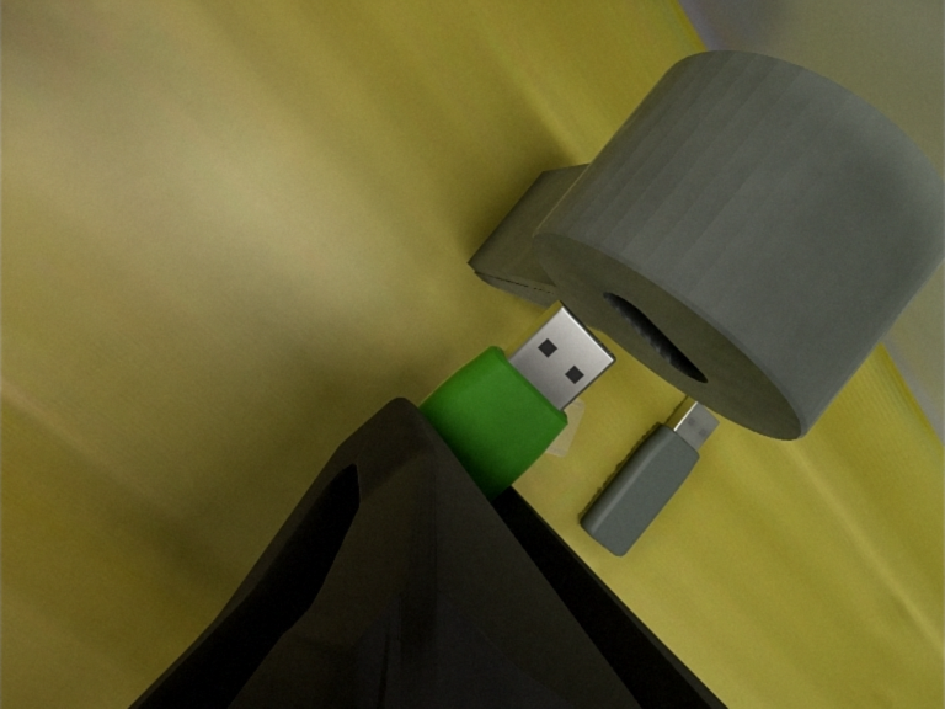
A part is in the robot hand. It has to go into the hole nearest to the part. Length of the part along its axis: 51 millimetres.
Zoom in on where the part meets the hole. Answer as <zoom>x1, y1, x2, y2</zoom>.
<zoom>460, 210, 850, 600</zoom>
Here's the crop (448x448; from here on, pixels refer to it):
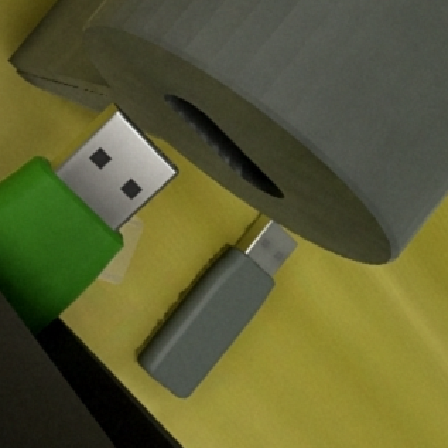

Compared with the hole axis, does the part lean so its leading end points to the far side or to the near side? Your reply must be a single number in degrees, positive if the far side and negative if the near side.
-11

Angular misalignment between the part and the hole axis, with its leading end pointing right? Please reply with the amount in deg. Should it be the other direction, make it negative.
8

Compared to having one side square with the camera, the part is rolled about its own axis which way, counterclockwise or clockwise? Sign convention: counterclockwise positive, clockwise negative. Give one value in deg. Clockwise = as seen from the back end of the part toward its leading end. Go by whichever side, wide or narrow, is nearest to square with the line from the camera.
-18

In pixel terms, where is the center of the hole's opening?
(224, 147)

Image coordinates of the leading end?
(147, 136)

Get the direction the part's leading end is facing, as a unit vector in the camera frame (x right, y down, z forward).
[0.71, -0.68, -0.17]

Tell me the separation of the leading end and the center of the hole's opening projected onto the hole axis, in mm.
5.1

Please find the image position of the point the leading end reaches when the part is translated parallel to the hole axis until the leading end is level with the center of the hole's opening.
(172, 106)
